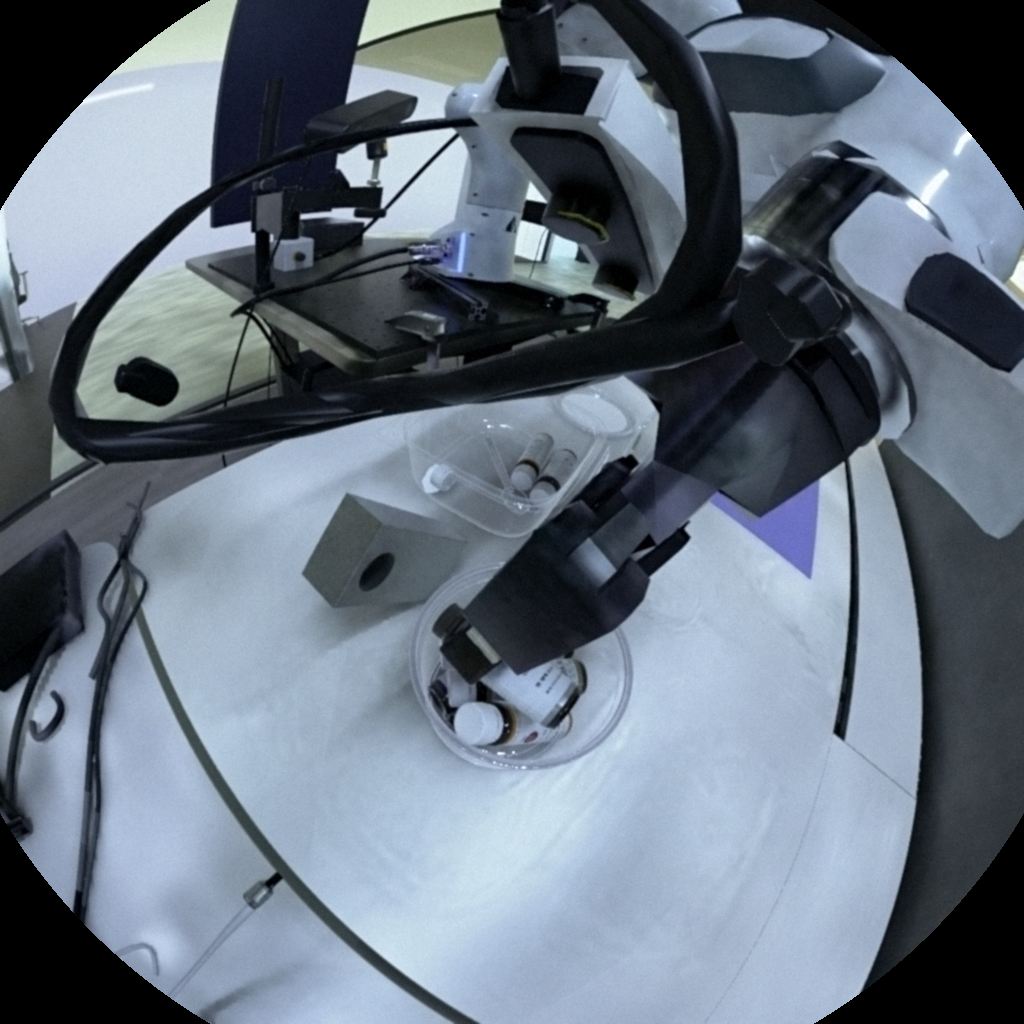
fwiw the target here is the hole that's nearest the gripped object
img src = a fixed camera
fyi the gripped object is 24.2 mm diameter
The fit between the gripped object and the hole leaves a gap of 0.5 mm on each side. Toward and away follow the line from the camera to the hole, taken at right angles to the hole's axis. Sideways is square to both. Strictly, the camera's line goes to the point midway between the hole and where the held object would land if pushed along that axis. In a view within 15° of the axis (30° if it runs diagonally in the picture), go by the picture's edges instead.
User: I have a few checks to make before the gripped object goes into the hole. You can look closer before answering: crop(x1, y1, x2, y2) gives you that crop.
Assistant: crop(290, 450, 650, 810)
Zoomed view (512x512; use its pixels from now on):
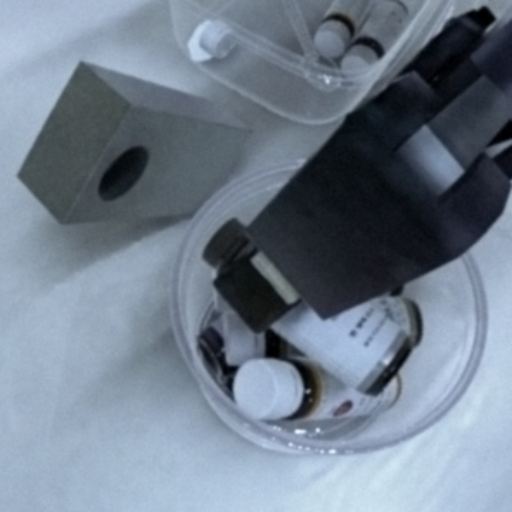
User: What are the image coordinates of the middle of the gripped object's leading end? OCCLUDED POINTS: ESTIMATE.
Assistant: (220, 239)
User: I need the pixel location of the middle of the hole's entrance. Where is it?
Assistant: (124, 173)
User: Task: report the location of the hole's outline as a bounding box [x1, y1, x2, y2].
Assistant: [98, 145, 149, 201]
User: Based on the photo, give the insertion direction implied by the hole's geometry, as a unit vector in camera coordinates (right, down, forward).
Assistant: [-0.79, -0.54, 0.30]
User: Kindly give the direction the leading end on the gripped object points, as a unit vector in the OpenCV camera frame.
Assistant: [-0.79, -0.53, 0.30]
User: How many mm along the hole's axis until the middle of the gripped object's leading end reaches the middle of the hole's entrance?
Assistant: 44.8 mm
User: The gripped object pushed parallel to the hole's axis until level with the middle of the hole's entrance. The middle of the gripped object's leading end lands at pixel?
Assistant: (127, 159)
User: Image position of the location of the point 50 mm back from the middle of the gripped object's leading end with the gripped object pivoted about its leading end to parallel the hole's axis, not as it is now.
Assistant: (342, 334)
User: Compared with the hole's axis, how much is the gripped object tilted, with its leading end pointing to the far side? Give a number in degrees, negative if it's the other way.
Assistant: 0
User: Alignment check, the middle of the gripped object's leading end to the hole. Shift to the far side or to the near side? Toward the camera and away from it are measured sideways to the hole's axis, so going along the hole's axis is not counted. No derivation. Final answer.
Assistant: Far side
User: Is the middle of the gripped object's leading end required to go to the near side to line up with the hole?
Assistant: No
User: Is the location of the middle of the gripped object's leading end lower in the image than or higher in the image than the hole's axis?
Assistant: Higher
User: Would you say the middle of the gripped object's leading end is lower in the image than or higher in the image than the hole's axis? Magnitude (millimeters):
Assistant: Higher, 4.6 mm
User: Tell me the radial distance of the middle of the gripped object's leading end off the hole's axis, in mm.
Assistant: 7.1 mm
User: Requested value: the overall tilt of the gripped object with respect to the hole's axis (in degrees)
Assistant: 0°
